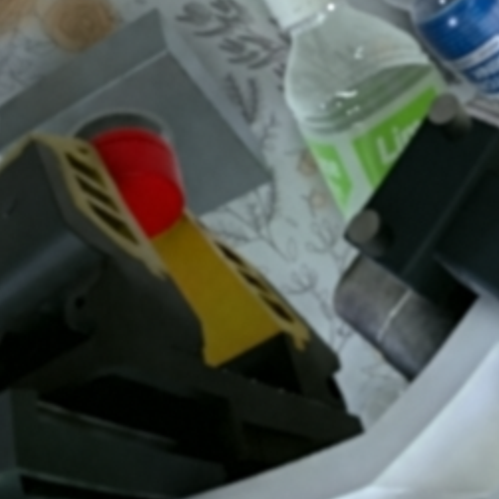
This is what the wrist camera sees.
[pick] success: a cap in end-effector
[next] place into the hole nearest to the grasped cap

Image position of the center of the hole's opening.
[118, 149]
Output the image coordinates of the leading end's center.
[124, 167]
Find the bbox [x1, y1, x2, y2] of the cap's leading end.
[71, 128, 175, 203]
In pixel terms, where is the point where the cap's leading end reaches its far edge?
[129, 202]
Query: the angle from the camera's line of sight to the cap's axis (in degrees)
45 degrees
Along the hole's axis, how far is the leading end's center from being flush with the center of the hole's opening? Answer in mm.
19.5 mm
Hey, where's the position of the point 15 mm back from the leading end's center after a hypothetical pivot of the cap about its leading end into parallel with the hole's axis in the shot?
[130, 209]
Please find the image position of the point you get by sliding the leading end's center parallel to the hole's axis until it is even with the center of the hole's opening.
[117, 120]
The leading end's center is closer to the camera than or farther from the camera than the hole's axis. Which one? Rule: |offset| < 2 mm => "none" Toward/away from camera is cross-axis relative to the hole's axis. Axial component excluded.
closer
